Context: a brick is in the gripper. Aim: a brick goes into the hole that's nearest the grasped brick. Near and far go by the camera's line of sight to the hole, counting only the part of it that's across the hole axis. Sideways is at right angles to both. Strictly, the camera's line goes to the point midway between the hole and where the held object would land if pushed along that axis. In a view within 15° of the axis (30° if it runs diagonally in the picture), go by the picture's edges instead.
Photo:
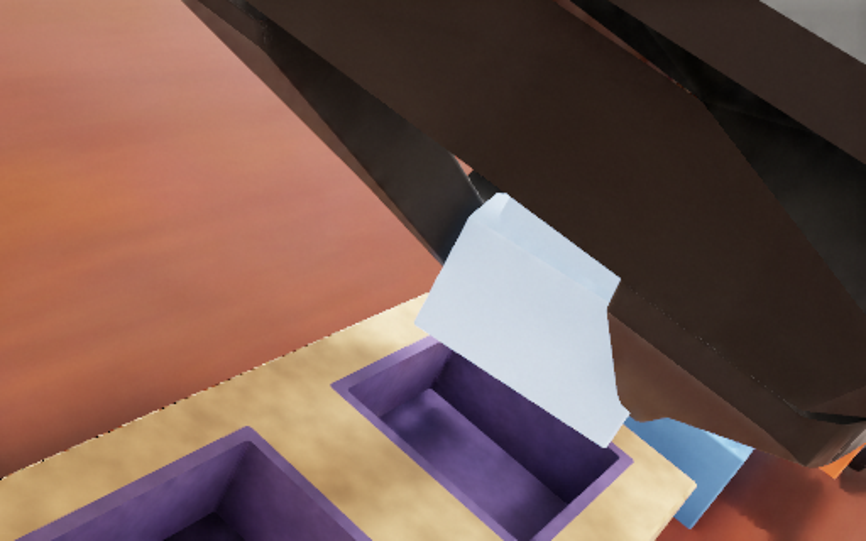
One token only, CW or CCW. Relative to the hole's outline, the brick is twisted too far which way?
CCW
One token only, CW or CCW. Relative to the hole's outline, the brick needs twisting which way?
CW
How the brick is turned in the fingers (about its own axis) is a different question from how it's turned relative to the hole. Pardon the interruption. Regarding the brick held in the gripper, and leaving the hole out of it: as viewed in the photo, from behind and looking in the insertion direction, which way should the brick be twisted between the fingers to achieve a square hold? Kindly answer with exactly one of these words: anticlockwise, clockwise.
clockwise
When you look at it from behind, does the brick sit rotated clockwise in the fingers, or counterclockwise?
counterclockwise
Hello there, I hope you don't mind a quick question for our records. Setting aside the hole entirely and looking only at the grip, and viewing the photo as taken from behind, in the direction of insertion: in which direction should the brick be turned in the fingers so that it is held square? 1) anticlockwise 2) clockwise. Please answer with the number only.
2
